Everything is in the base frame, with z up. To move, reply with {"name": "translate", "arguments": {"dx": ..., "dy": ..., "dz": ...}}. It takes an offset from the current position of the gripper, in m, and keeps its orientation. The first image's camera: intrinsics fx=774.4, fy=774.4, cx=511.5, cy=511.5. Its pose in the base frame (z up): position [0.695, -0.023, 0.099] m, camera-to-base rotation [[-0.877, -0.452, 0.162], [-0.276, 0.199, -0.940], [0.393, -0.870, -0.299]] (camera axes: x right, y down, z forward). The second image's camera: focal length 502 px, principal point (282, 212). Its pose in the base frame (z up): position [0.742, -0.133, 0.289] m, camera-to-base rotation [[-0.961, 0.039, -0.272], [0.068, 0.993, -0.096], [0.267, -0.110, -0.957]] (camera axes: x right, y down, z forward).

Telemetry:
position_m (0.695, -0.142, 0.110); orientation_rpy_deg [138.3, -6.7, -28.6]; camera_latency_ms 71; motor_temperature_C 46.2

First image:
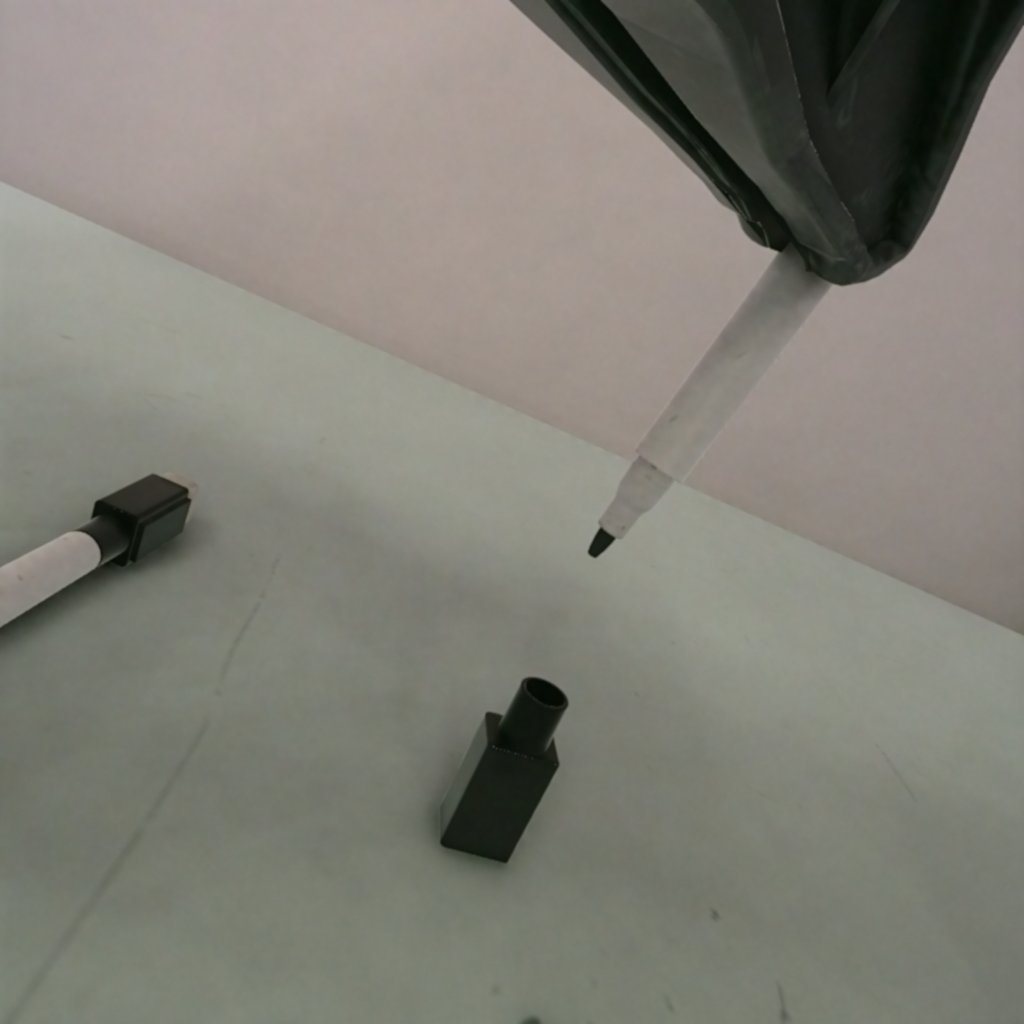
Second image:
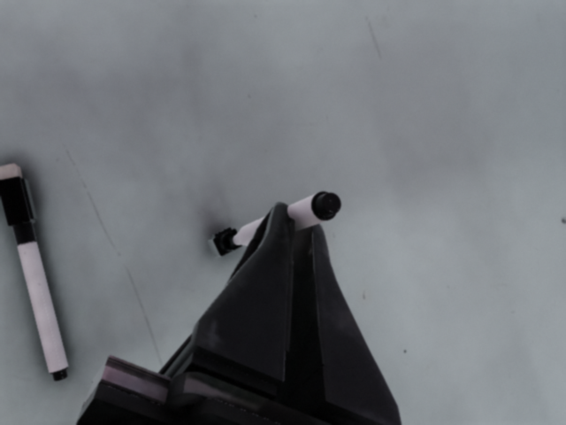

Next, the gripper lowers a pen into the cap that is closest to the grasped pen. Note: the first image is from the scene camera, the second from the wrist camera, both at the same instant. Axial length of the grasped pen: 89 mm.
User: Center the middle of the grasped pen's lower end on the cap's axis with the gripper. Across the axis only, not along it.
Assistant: {"name": "translate", "arguments": {"dx": -0.003, "dy": -0.001, "dz": 0.000}}
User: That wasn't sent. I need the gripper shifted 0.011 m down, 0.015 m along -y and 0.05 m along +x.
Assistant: {"name": "translate", "arguments": {"dx": 0.050, "dy": -0.015, "dz": -0.011}}
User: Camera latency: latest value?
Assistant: 71 ms
